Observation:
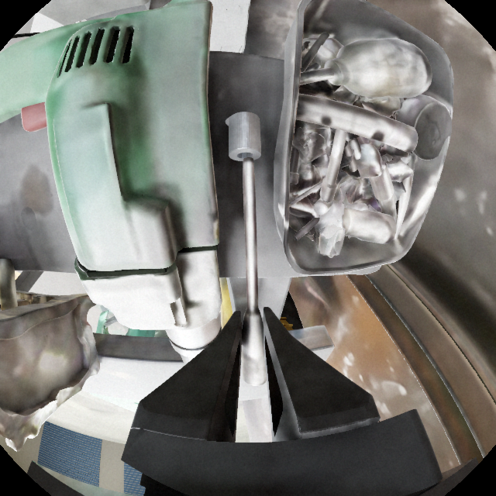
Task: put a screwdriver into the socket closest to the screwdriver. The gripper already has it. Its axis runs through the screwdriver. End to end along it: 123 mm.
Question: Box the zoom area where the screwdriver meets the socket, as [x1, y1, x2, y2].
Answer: [200, 110, 300, 210]
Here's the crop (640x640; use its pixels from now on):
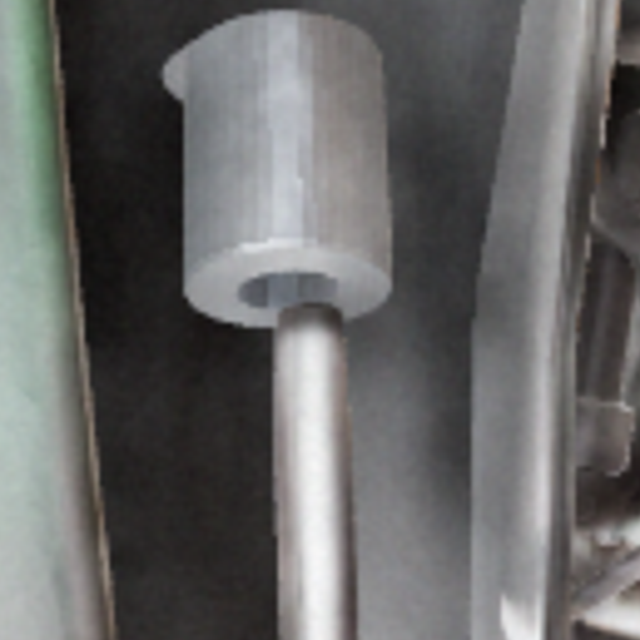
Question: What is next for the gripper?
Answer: Tilt the screwdriver's back end 8° toward the viewer, pivoting on its leading end. Move the screwdriver 2 mm to the left and 2 mm toward the viewer. Then push it straight in.
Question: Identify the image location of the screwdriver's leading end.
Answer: (309, 307)
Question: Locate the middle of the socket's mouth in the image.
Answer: (287, 290)
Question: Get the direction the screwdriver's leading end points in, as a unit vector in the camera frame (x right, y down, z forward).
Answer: [-0.03, -0.99, -0.15]
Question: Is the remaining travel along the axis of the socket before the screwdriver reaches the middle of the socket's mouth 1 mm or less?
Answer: yes
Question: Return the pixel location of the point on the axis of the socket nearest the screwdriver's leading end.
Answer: (288, 298)
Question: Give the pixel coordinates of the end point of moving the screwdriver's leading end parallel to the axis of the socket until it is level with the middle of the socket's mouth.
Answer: (308, 299)
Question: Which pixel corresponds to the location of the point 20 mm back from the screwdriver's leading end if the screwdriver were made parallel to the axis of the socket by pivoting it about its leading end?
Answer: (315, 565)
